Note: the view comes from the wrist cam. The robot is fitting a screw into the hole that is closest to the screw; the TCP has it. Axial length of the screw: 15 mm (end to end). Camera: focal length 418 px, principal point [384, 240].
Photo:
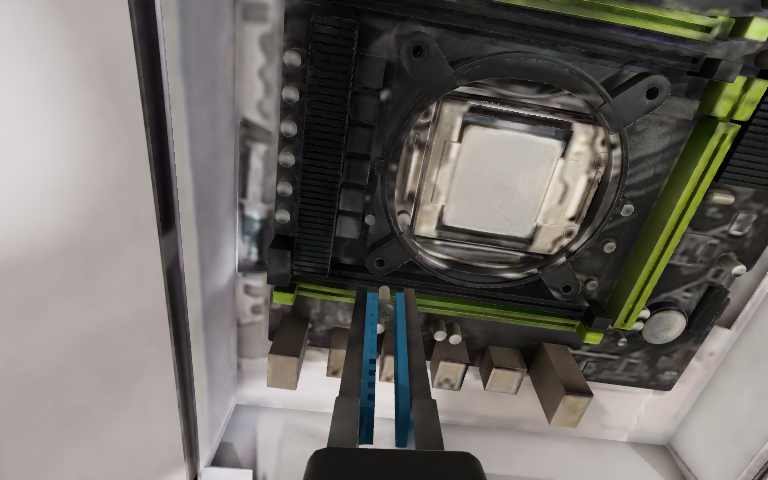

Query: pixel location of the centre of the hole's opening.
[380, 263]
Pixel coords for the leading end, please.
[384, 289]
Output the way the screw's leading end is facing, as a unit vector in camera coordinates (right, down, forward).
[-0.01, -0.46, 0.89]
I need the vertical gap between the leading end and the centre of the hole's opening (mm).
10
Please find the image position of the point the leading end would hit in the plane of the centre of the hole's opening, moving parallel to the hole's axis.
[384, 275]
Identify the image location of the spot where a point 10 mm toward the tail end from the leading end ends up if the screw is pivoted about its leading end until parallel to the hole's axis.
[384, 304]
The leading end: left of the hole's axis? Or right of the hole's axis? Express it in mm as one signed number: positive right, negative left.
2
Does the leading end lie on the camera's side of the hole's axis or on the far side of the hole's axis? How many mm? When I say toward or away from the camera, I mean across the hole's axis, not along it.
6 mm to the far side
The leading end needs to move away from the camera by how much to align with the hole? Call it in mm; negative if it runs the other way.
-6
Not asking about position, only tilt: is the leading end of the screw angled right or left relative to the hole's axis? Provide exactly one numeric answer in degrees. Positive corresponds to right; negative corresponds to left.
-1
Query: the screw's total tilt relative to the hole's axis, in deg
1
